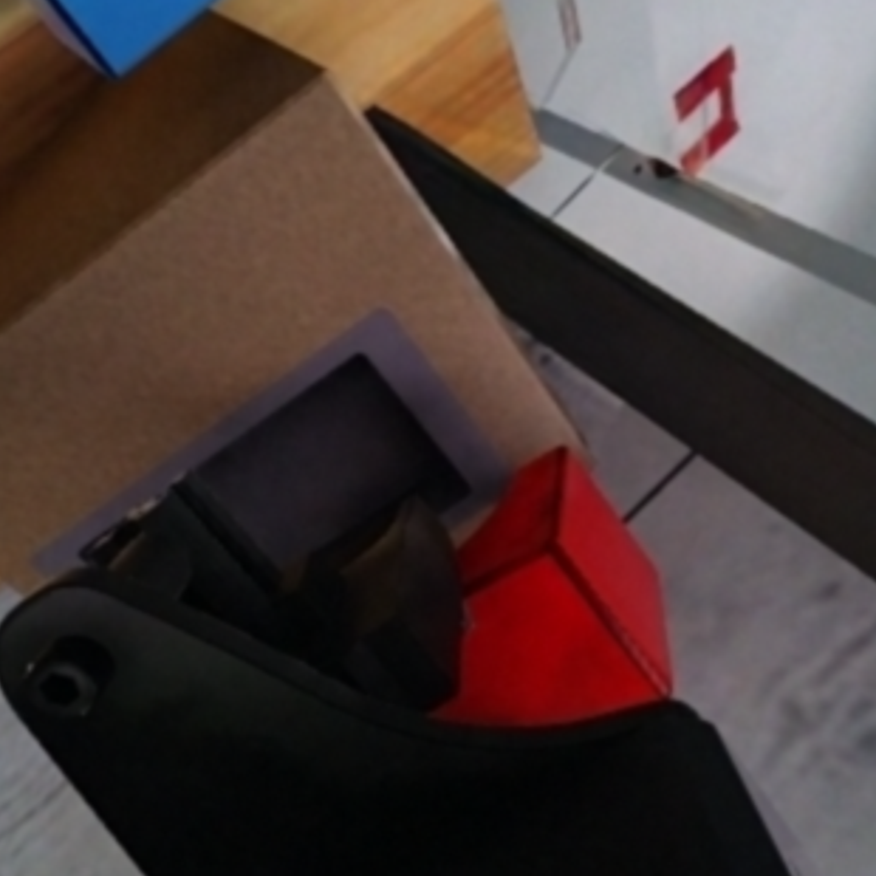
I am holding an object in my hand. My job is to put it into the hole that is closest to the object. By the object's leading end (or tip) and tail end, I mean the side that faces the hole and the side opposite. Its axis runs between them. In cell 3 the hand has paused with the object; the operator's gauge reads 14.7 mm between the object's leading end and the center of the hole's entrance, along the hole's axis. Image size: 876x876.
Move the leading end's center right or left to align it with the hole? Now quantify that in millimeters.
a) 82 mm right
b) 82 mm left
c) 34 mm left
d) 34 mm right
c
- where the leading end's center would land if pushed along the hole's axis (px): [459, 544]
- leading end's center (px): [465, 589]
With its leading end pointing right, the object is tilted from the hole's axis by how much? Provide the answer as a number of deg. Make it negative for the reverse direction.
13
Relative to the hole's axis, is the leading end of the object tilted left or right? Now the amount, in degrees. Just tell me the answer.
right, 13 degrees
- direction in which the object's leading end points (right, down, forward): [0.14, -0.42, 0.90]
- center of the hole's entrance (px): [276, 522]
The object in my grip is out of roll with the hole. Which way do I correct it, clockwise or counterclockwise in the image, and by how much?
Clockwise, by 2°.
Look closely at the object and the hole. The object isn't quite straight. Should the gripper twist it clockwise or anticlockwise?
clockwise
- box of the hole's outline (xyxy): [74, 349, 475, 667]
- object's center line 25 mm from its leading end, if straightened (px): [481, 690]
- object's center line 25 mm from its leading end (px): [441, 689]
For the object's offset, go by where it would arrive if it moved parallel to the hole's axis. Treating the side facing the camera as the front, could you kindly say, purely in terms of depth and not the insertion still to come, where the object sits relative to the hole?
Behind it
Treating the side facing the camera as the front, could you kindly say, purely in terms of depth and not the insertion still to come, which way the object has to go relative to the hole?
Toward the front
